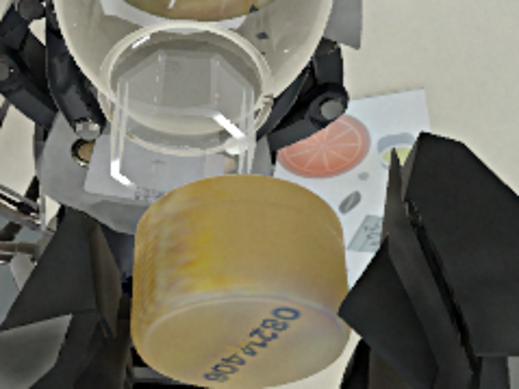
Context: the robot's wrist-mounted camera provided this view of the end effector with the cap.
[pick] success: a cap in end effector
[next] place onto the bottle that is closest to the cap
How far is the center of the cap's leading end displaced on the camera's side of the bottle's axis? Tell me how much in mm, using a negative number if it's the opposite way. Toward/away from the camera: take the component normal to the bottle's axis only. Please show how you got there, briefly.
Leading end at (239, 240), bottle at (181, 161)
Gap along the axis ≈ 16.9 mm
Pushed straight on, it lands at (237, 152)
Its miss has a component of 8.8 px toward the camera
Scale that way ≈ 4.4 px/mm
Offset = 8.8 / 4.4 = 2.0 mm
Answer: +2.0

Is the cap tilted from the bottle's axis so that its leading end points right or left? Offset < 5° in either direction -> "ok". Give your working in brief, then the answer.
Leading end at (239, 240)
10 mm back along its center line: (240, 301)
If it were straight, that would be at (240, 300)
The difference has a component of 0.0 px right
At about 7.52 px/mm, that's 0.0 / 7.52 = 0.0 mm
Its back end leans asin(0.0 / 10) = 0° that way
Answer: ok

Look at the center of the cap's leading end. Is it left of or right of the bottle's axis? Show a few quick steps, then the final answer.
Leading end at (239, 240), bottle at (181, 161)
Gap along the axis ≈ 16.9 mm
Pushed straight on, it lands at (237, 152)
Its miss has a component of 56.3 px right
Scale that way ≈ 6.42 px/mm
Offset = 56.3 / 6.42 = 8.8 mm
Answer: Right

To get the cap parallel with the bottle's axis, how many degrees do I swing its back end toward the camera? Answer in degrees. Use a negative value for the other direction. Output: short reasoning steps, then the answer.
Leading end at (239, 240)
10 mm back along its center line: (240, 301)
If it were straight, that would be at (240, 300)
The difference has a component of 0.7 px away from the camera
At about 4.03 px/mm, that's 0.7 / 4.03 = 0.2 mm
Its back end leans asin(0.2 / 10) = 1° that way, so its leading end points toward the camera
Answer: +1
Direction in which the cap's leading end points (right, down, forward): [0.00, -0.79, 0.61]
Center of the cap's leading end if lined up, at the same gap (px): (177, 247)
